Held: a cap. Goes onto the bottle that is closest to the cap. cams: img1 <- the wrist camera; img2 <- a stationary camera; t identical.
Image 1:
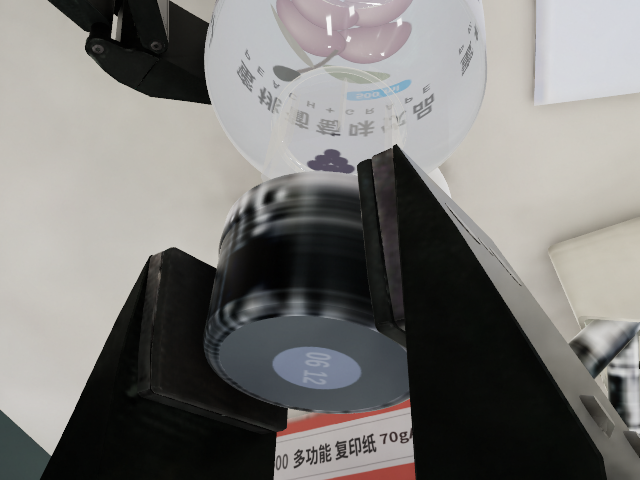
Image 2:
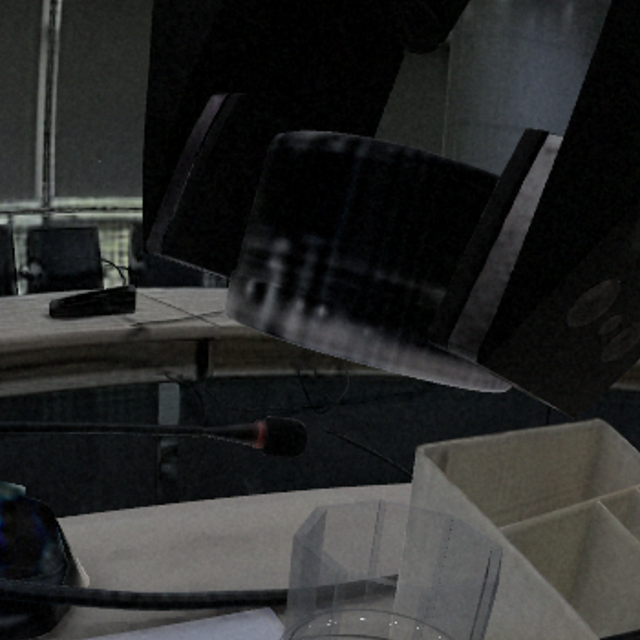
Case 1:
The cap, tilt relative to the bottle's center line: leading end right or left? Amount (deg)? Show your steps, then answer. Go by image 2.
Leading end at (369, 343)
20 mm back along its center line: (415, 169)
If it were straight, that would be at (387, 163)
The difference has a component of 28.3 px right
At about 9.8 px/mm, that's 28.3 / 9.8 = 2.9 mm
Its back end leans asin(2.9 / 20) = 8° that way, so its leading end points left
Answer: Left, 8 degrees
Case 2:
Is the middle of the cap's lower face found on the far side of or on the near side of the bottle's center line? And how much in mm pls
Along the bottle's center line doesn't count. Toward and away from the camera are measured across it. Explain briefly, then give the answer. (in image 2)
Image 2: leading end at (369, 343), bottle at (402, 540)
Image 1: leading end at (329, 246), bottle at (332, 185)
Let g be the gap along the axis, d the offset away from image 2's camera, and s the offset to the right in image 2
s ≈ -6.8 mm
In image 2 it looks 20.7 mm out along the axis: 0.92 g + 0.4 d + 0.02 s = 20.7
In image 1 it looks 0.4 mm across the axis (right is positive): 0.96 d - 0.28 s = 0.4
Solving: g = 23.3 mm, d = -1.6 mm
Answer: Near side, 1.6 mm
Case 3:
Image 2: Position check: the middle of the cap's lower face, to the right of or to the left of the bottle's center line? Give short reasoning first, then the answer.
Leading end at (369, 343), bottle at (402, 540)
Gap along the axis ≈ 23.3 mm
Pushed straight on, it lands at (345, 536)
Its miss has a component of 56.2 px left
Scale that way ≈ 8.31 px/mm
Offset = 56.2 / 8.31 = 6.8 mm
Answer: Left
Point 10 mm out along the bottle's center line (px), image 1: (329, 221)
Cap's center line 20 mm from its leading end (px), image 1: (315, 367)
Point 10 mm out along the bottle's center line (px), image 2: (414, 462)
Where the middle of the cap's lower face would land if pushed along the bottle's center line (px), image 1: (338, 155)
